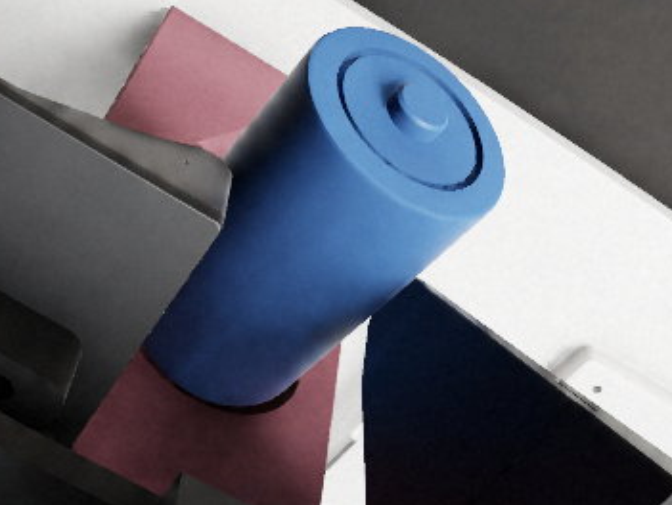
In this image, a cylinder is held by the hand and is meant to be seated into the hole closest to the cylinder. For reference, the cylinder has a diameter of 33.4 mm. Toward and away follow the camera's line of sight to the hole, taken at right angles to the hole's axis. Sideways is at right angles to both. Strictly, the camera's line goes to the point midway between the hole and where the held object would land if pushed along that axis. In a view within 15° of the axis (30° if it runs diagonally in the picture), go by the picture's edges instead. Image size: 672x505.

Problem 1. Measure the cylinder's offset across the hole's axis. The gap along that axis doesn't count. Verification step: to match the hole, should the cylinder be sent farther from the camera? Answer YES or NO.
YES

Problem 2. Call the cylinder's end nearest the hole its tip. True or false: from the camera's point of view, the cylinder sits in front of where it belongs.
True

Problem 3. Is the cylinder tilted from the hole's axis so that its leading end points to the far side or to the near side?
far side

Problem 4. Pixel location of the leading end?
(217, 320)

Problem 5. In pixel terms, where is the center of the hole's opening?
(215, 329)

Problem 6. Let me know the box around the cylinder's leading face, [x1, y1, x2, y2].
[128, 239, 299, 409]

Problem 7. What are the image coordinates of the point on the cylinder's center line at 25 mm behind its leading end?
(290, 243)

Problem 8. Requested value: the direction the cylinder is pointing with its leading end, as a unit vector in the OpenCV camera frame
[-0.52, 0.54, 0.66]

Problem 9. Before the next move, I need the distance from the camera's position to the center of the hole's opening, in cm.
18.2 cm

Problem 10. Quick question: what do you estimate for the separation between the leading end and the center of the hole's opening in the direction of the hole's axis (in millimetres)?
4 mm

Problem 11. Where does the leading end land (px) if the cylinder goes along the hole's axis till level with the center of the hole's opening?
(206, 334)

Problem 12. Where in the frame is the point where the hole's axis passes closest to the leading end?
(226, 315)
